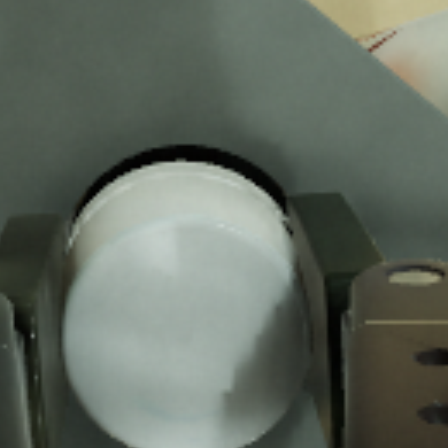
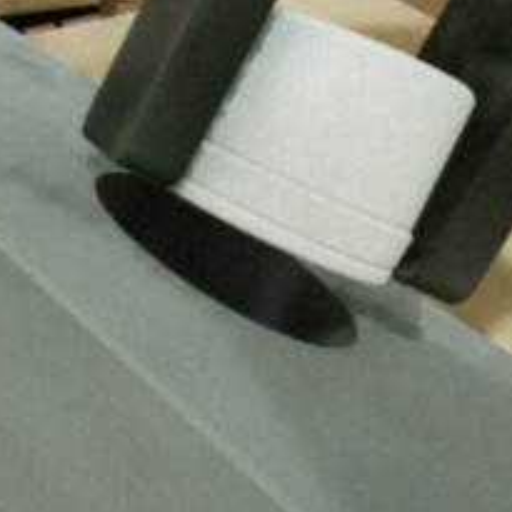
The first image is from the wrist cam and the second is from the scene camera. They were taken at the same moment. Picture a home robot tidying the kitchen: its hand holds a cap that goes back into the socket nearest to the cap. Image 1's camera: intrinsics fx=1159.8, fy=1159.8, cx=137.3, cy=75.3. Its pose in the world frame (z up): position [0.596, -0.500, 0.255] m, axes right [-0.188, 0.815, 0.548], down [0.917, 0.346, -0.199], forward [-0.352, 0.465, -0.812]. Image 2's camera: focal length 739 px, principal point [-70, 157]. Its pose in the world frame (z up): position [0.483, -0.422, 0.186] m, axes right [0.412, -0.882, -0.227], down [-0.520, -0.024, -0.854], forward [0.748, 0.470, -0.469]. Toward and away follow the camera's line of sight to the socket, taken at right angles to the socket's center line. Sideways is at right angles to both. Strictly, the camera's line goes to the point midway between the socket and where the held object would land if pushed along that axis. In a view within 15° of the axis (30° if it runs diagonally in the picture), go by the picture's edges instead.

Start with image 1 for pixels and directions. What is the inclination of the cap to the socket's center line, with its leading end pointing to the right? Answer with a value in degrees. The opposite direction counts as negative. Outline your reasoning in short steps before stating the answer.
Leading end at [181, 280]
20 mm back along its center line: [185, 331]
If it were straight, that would be at [181, 306]
The difference has a component of 4.1 px to the right
At about 8.54 px/mm, that's 4.1 / 8.54 = 0.5 mm
Its rear end leans asin(0.5 / 20) = 1° that way, so its leading end points to the left
Answer: -1
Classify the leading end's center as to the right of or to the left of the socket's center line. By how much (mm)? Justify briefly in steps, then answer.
Leading end at [181, 280], socket at [185, 275]
Gap along the axis ≈ 5.5 mm
Pushed straight in, it lands at [181, 274]
Its miss has a component of 3.5 px to the left
Scale that way ≈ 7.2 px/mm
Offset = 3.5 / 7.2 = 0.5 mm
Answer: left, 0.5 mm
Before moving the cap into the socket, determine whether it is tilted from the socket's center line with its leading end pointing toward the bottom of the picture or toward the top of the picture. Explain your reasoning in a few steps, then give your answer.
Leading end at [181, 280]
20 mm back along its center line: [185, 331]
If it were straight, that would be at [181, 306]
The difference has a component of 25.3 px toward the bottom of the picture
At about 8.57 px/mm, that's 25.3 / 8.57 = 3.0 mm
Its rear end leans asin(3.0 / 20) = 9° that way, so its leading end points toward the top of the picture
Answer: up
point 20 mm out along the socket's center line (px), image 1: [185, 299]
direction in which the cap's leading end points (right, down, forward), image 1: [0.02, -0.12, 0.99]
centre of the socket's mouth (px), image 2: [221, 249]
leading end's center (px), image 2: [248, 216]
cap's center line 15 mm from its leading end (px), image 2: [308, 109]
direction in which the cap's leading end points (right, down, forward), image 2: [-0.40, 0.89, 0.22]
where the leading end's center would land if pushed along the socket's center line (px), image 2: [224, 251]
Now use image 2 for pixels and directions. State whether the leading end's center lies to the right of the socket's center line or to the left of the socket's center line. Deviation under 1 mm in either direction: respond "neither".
neither
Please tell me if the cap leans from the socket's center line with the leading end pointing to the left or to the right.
right
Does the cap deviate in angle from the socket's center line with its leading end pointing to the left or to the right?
right
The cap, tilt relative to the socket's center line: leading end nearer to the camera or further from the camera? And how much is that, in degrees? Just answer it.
nearer, 7 deg
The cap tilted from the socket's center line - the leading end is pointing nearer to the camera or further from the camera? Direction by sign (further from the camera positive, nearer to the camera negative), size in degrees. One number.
-7
